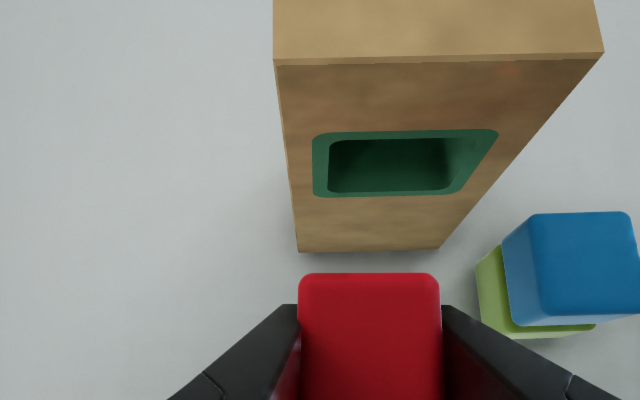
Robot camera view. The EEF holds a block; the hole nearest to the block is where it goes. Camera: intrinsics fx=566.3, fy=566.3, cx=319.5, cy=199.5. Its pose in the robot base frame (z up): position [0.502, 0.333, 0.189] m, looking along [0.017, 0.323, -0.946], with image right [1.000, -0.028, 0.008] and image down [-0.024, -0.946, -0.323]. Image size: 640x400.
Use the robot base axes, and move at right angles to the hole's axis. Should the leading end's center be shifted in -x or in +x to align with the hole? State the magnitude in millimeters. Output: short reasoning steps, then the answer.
Move right ≈ 7.5 mm, along [0.99, 0.00, 0.13]
Move away from the camera ≈ 4.0 mm, along [0.13, 0.00, -0.99]
x: 7.5 × 0.99 + 4.0 × 0.13 = 7.9 mm
Final answer: +x, 7.9 mm
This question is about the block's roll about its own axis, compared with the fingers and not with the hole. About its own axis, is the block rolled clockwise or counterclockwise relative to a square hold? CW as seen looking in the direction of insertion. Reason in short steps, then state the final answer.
Across its leading end, its midline runs from [303, 280] to [427, 280]
Square in the fingers, that would run from [303, 279] to [427, 280]
So it's rolled about 2° counterclockwise
Final answer: Counterclockwise
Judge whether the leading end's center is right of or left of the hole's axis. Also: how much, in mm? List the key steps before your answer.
Leading end at [365, 280], hole at [395, 168]
Gap along the axis ≈ 24.6 mm
Pushed straight in, it lands at [359, 163]
Its miss has a component of 35.7 px left
Scale that way ≈ 4.74 px/mm
Offset = 35.7 / 4.74 = 7.5 mm
Final answer: Left, 7.5 mm
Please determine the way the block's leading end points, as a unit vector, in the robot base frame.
[0.03, 1.00, 0.06]
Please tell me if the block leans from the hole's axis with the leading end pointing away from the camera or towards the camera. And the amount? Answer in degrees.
Towards, 3°
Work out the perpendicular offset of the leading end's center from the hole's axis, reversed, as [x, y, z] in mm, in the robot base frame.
[8.0, 0.0, -3.0]
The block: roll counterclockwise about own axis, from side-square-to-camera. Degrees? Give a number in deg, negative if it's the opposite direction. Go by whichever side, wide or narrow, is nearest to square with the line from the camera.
-3
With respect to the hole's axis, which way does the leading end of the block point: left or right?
Right
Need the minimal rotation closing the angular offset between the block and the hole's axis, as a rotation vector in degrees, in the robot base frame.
[-4, 0, 2]
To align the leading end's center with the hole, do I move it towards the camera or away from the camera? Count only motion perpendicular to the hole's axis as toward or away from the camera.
Away
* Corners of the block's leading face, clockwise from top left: [299, 270], [439, 270], [418, 287], [306, 287]
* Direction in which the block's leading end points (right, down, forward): [0.00, -0.96, 0.26]
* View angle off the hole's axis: 68°
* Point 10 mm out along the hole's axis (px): [398, 212]
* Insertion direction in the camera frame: [-0.03, -0.95, 0.32]
